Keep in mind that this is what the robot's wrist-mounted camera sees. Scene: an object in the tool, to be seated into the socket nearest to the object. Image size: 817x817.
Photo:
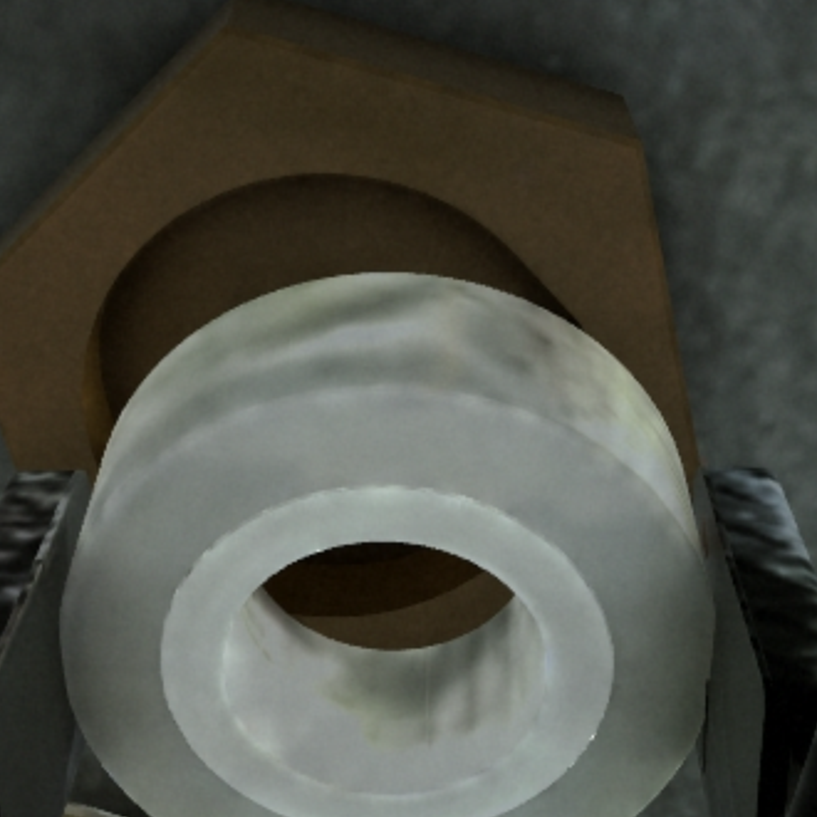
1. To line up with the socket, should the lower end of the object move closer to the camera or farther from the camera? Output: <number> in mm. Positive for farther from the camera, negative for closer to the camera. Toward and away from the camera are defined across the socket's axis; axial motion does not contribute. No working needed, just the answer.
+4.3
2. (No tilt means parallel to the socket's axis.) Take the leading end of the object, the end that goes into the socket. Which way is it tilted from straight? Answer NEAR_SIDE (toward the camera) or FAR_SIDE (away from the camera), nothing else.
NEAR_SIDE
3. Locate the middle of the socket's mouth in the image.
(336, 410)
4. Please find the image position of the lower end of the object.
(401, 535)
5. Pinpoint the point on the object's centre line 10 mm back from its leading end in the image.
(400, 601)
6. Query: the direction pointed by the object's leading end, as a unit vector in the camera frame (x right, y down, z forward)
[0.05, -0.55, 0.84]
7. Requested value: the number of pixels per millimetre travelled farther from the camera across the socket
8.2
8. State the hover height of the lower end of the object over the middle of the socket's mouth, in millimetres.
34.5
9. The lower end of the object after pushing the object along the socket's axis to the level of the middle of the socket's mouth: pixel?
(402, 377)
